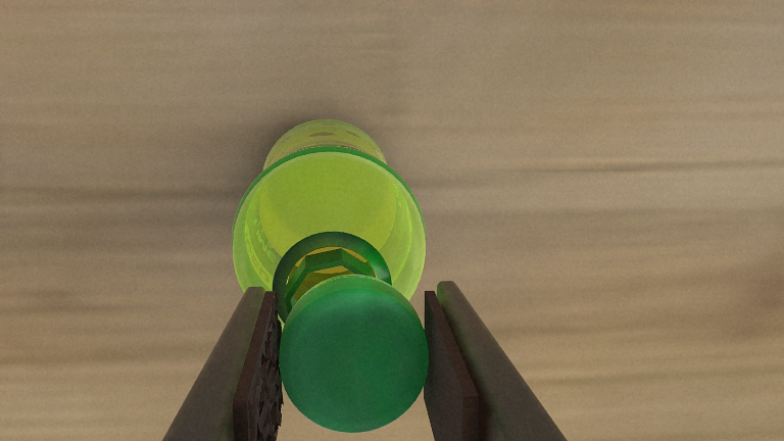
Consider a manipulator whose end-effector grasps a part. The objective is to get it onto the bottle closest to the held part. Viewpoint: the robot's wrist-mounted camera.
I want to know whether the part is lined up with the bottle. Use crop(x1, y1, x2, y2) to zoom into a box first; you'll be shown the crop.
crop(230, 130, 520, 420)
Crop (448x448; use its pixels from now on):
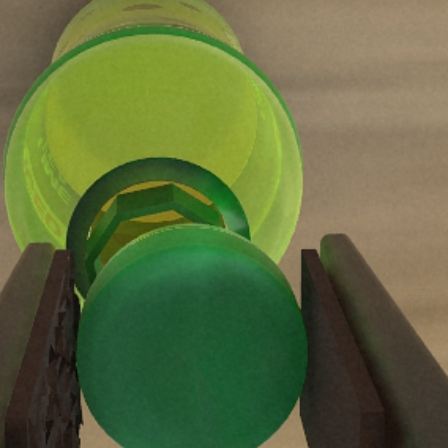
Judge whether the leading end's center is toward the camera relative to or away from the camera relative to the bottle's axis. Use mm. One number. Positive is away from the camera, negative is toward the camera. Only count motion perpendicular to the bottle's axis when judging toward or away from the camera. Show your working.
Leading end at (189,325), bottle at (160,273)
Gap along the axis ≈ 26.7 mm
Pushed straight on, it lands at (182,262)
Its miss has a component of 9.1 px toward the camera
Scale that way ≈ 5.83 px/mm
Offset = 9.1 / 5.83 = 1.6 mm
Answer: -1.6
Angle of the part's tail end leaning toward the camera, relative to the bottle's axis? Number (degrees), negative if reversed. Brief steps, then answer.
If it were straight, the part would be seen about 22° from end-on
It's seen about 18° from end-on
Its tail end leans 22 - 18 = 4° toward the camera, so its leading end points away from the camera
Answer: 4
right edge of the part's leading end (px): (293,314)
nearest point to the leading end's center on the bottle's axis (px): (163,338)
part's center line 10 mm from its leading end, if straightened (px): (193,355)
